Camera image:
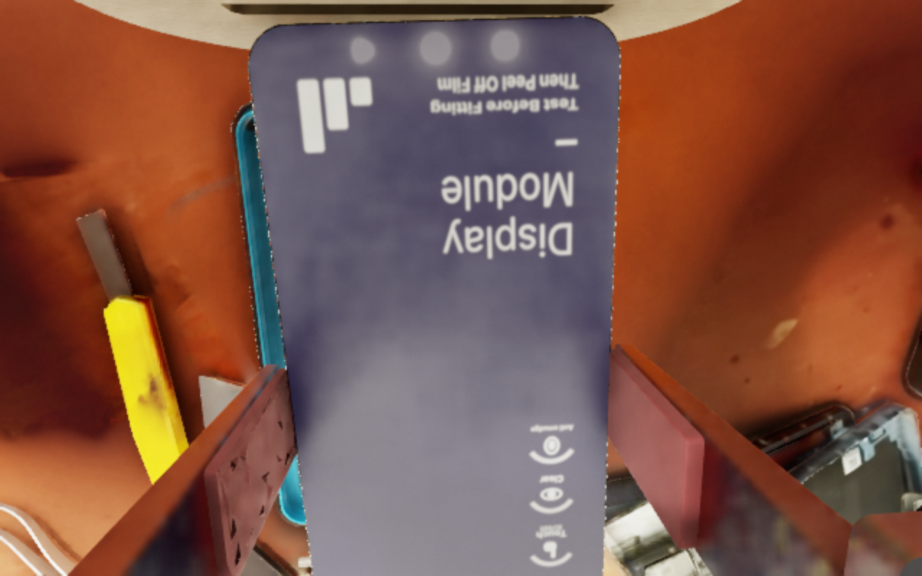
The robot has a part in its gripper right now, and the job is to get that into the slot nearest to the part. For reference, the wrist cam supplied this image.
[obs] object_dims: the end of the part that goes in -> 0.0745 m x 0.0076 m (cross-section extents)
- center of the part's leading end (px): (435, 22)
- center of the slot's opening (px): (423, 9)
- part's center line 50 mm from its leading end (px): (446, 266)
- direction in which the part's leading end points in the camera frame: [-0.04, -0.97, -0.25]
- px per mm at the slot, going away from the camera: 1.3
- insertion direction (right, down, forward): [-0.02, -0.97, -0.25]
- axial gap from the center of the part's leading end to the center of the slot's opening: 2 mm
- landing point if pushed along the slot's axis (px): (435, 10)
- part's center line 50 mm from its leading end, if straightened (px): (442, 265)

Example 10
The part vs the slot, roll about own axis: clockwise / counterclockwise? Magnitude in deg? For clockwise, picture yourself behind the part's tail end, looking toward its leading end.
counterclockwise, 2°

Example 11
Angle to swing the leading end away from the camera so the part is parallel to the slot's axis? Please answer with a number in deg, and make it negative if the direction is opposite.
0

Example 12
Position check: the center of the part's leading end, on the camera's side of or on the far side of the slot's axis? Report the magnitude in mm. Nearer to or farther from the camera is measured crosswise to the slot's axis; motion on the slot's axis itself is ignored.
far side, 1 mm

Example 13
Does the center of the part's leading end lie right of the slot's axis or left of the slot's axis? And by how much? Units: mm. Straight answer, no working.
right, 2 mm

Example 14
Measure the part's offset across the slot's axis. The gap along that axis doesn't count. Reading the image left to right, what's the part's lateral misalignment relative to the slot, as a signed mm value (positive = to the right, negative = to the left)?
+2 mm

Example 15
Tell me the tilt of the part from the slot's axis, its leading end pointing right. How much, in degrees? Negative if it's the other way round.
-1
